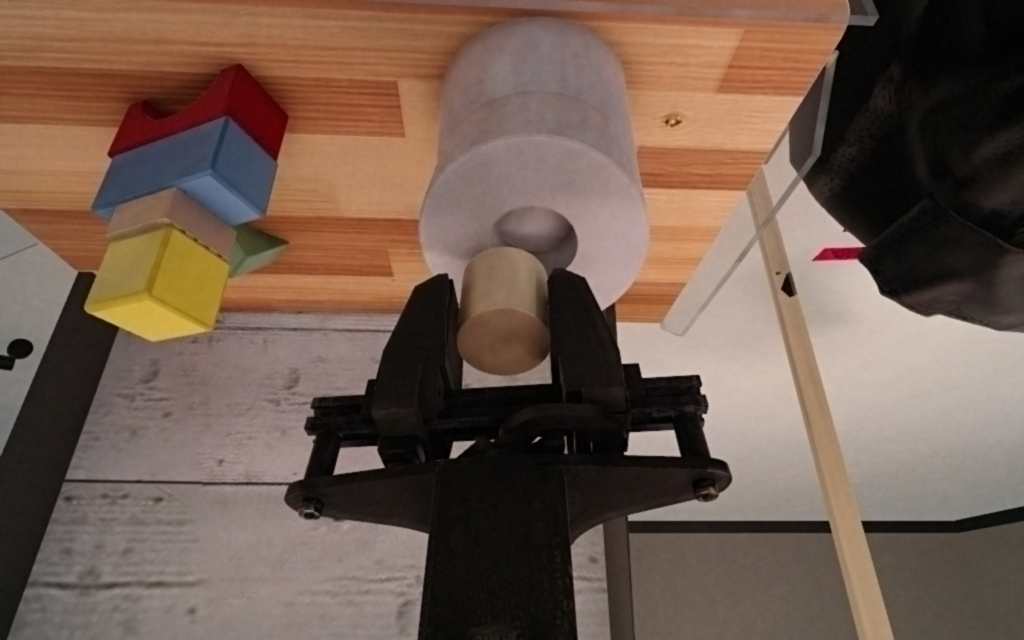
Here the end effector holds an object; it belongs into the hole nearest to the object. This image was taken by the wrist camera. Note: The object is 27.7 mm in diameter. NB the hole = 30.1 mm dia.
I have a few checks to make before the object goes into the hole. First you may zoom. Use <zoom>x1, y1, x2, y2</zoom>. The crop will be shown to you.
<zoom>390, 140, 660, 410</zoom>
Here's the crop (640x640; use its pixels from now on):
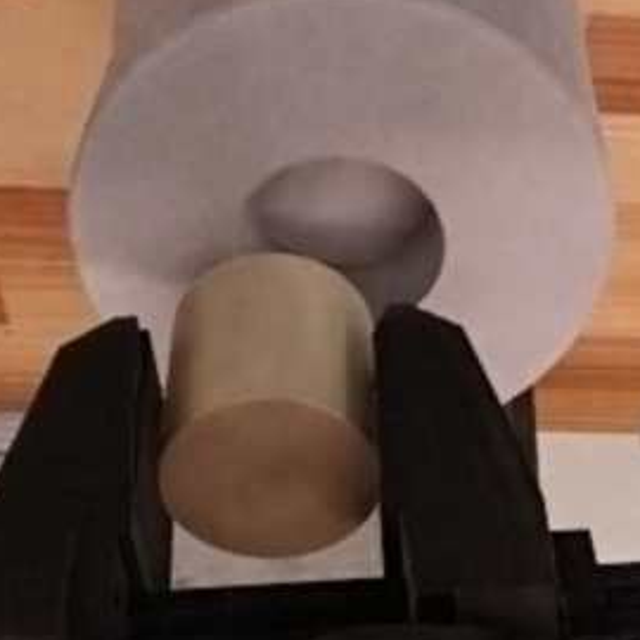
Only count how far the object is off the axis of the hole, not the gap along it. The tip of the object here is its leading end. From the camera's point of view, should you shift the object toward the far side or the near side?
The near side
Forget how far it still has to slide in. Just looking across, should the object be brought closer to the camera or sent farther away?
closer
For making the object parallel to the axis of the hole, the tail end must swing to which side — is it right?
no
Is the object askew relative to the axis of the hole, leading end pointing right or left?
left
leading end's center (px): [272, 334]
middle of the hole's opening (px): [337, 248]
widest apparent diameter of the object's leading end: 200 px
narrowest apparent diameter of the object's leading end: 158 px
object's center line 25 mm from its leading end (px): [270, 458]
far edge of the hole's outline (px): [328, 332]
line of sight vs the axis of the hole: 35 deg
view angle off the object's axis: 38 deg
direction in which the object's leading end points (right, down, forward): [0.00, -0.67, 0.74]
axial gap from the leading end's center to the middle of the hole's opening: 11.6 mm
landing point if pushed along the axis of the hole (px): [279, 284]
